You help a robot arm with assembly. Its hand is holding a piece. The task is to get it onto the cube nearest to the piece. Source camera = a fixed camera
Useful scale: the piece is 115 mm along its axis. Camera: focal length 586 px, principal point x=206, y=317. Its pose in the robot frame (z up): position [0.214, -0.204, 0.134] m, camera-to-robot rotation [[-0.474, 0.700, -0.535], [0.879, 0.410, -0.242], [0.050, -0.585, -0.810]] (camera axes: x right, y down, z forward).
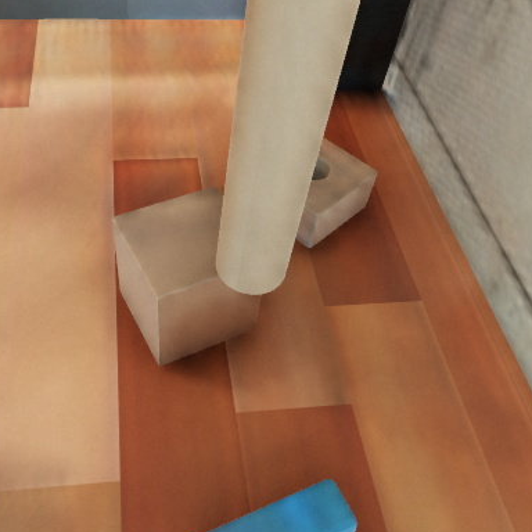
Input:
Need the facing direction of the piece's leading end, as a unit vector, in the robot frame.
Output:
[0.01, -0.03, -1.00]

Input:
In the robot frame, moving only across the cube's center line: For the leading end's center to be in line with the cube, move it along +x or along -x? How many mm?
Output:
-x, 7 mm

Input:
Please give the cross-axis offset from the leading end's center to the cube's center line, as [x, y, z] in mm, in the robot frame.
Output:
[-6.8, -19.1, 0.0]

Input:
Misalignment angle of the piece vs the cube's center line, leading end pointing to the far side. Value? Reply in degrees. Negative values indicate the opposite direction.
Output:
0

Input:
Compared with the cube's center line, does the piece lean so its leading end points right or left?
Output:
left

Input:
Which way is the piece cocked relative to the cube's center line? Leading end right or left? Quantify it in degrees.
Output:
left, 2°

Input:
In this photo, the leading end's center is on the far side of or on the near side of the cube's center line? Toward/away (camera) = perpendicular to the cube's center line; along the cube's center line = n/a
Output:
near side

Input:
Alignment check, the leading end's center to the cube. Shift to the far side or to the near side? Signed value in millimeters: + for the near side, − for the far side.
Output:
-14
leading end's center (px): x=250, y=267
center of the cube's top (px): x=188, y=237
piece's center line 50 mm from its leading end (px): x=298, y=51
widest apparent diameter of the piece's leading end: 71 px
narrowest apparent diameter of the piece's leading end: 53 px
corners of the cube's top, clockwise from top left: x=110, y=215, x=216, y=184, x=270, y=258, x=156, y=299
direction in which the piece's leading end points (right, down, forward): [-0.08, 0.58, 0.81]
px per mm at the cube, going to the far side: 3.0
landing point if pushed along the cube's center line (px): x=247, y=287
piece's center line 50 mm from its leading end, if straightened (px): x=287, y=49
